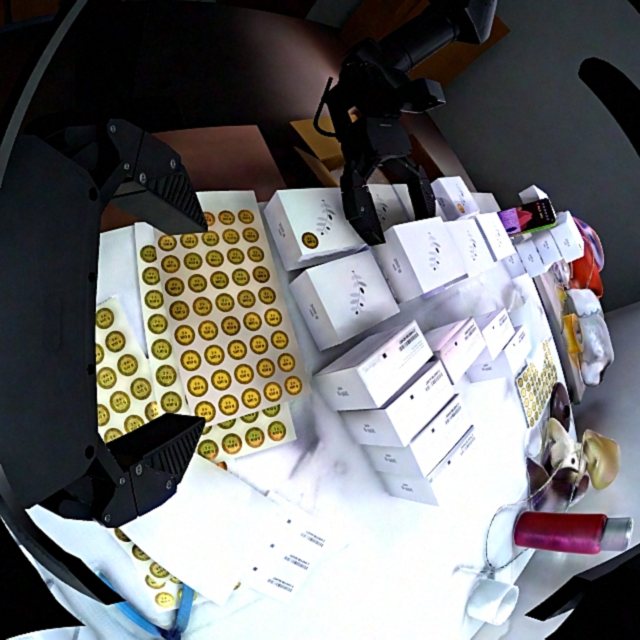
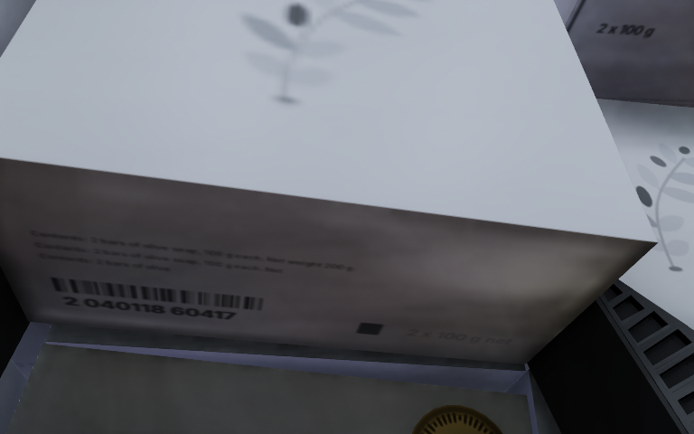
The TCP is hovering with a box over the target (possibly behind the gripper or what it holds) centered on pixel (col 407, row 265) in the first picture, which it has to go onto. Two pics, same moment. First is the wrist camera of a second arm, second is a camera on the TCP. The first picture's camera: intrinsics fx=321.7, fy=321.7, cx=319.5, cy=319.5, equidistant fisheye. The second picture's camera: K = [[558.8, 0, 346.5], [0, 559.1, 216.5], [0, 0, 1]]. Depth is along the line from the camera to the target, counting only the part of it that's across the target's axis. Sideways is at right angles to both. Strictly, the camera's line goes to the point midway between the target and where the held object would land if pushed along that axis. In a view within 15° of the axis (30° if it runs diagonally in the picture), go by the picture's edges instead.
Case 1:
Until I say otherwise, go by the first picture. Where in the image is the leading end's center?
(410, 263)
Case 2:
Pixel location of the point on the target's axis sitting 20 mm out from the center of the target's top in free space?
(417, 259)
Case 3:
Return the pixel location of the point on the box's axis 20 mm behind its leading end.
(419, 258)
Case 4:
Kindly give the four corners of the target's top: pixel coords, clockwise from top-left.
(368, 242), (414, 232), (440, 285), (397, 304)
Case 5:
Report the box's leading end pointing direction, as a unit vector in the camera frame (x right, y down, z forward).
[-0.44, 0.23, 0.87]
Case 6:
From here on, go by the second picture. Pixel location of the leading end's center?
(303, 185)
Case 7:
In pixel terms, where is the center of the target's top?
(306, 198)
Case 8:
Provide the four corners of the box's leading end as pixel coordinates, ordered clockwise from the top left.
(134, 48), (469, 103), (525, 364), (27, 322)
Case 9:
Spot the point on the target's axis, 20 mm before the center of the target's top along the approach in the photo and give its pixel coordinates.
(314, 143)
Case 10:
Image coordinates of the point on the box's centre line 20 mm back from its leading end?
(316, 127)
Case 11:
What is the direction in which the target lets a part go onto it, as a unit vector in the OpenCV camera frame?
[-0.14, 0.60, 0.78]
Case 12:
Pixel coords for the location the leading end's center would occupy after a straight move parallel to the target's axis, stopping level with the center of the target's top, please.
(302, 197)
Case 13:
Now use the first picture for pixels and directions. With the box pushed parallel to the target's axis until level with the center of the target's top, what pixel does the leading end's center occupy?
(407, 265)
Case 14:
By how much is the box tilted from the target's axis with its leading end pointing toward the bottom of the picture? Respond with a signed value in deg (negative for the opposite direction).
-1
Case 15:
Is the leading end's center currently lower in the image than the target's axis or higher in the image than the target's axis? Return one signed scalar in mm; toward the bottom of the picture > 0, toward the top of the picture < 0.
0.4
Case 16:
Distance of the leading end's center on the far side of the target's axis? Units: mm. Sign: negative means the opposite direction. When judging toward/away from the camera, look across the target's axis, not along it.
1.1
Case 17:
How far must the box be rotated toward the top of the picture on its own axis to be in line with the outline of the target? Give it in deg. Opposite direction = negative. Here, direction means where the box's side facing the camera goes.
0
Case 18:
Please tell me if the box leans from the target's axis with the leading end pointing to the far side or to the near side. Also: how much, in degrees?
Far side, 4°
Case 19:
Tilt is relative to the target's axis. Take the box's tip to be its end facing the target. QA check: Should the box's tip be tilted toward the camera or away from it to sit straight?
The tip should be tilted 4° toward the camera.
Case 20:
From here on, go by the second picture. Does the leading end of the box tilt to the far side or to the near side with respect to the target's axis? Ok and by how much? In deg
Near side, 1°
